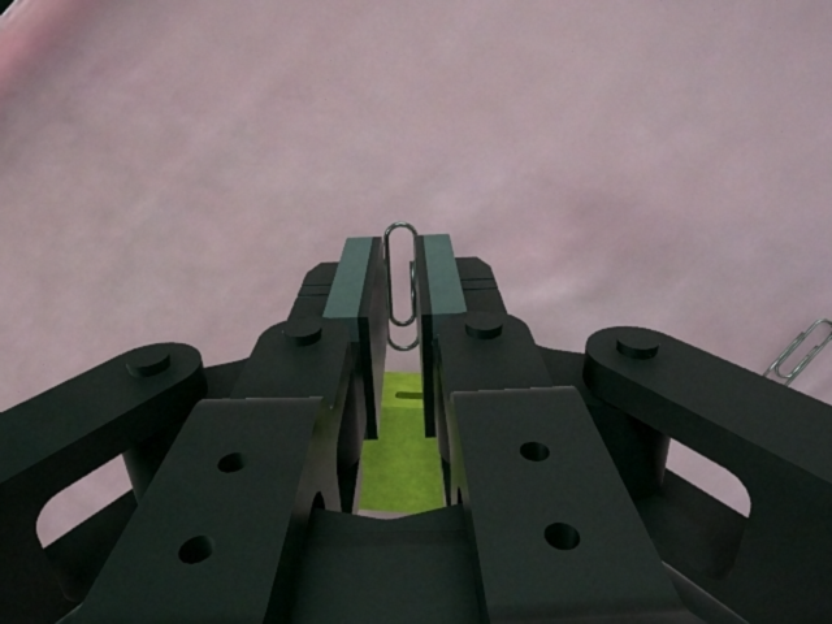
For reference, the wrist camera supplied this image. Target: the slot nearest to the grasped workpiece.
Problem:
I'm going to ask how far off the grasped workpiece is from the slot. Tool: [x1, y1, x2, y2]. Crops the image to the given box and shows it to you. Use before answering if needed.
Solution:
[270, 190, 550, 470]
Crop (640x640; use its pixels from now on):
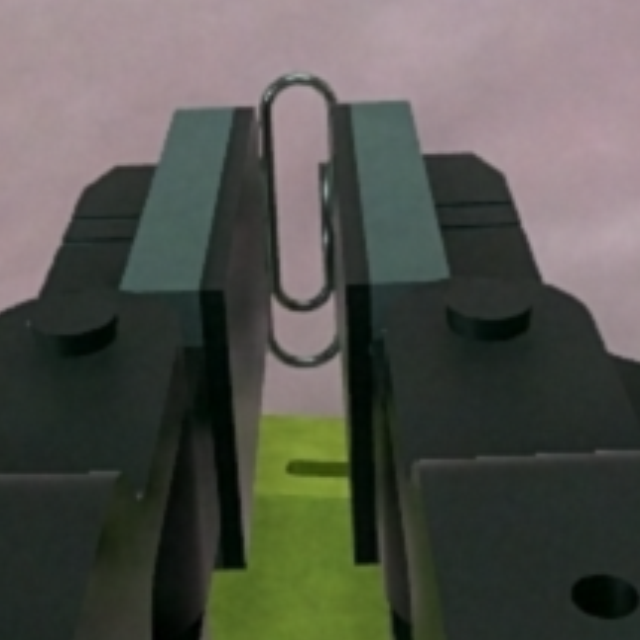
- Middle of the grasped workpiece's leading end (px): (306, 367)
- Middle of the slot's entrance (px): (332, 469)
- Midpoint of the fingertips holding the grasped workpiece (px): (298, 241)
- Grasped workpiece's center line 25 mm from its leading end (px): (294, 111)
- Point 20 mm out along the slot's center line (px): (325, 297)
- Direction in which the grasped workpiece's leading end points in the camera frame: [0.03, 0.92, 0.39]
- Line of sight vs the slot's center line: 56°
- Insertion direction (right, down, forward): [0.03, 0.90, 0.44]
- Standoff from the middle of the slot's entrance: 16.0 mm
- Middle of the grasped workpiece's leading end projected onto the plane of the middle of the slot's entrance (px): (312, 508)
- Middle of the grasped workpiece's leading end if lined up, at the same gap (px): (327, 333)
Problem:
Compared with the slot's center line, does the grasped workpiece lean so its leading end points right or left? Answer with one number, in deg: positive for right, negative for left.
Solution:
0
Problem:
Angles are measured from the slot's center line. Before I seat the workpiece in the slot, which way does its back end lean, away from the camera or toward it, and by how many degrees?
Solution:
Away from the camera, by 3 degrees.
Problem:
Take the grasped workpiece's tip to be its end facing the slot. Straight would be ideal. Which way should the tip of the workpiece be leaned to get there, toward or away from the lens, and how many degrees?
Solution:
Away from the lens, 3°
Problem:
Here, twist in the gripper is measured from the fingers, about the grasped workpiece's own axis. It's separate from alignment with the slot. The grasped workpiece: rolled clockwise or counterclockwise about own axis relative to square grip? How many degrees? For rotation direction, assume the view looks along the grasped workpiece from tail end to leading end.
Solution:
Counterclockwise, 1°
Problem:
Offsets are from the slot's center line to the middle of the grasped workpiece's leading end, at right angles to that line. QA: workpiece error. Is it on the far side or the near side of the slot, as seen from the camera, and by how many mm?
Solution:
Near side, 6.7 mm
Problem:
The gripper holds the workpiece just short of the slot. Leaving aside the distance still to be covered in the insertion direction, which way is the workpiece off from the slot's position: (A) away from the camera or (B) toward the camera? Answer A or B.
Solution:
B
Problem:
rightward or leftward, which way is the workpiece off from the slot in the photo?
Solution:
leftward
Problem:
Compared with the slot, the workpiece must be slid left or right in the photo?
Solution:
Right
